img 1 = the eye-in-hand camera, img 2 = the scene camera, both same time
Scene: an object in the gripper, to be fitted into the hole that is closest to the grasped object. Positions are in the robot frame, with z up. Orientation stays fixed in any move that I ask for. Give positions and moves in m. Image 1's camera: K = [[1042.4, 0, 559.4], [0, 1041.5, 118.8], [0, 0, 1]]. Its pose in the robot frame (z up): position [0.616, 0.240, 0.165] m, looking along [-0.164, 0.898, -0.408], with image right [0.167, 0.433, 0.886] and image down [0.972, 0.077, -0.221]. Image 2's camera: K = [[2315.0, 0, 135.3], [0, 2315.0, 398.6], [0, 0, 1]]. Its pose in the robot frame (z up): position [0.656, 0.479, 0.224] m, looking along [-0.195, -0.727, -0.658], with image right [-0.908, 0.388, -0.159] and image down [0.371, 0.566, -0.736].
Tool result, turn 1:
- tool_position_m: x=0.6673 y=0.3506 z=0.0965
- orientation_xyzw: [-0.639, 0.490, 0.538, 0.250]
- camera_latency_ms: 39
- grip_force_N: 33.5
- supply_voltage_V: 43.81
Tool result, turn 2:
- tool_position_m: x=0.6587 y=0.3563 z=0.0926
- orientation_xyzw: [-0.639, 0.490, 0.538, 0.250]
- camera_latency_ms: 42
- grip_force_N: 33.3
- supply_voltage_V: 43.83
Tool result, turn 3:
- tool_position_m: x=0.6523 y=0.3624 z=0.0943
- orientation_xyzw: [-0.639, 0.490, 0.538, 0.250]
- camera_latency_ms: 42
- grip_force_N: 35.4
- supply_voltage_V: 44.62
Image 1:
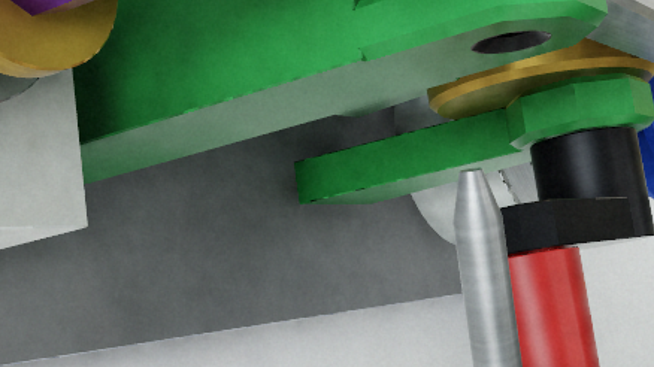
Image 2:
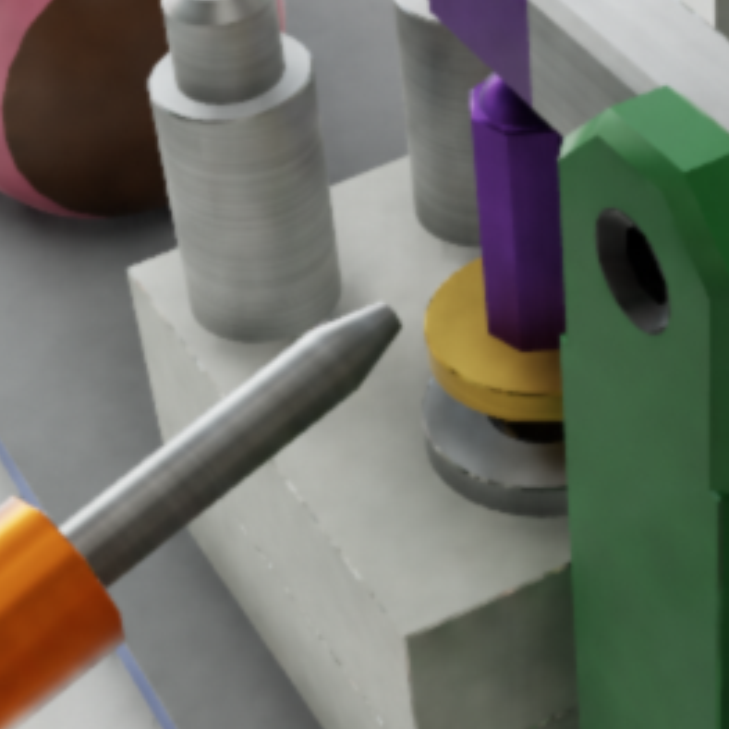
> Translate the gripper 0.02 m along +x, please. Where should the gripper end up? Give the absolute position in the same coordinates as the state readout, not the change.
x=0.6723 y=0.3624 z=0.0943
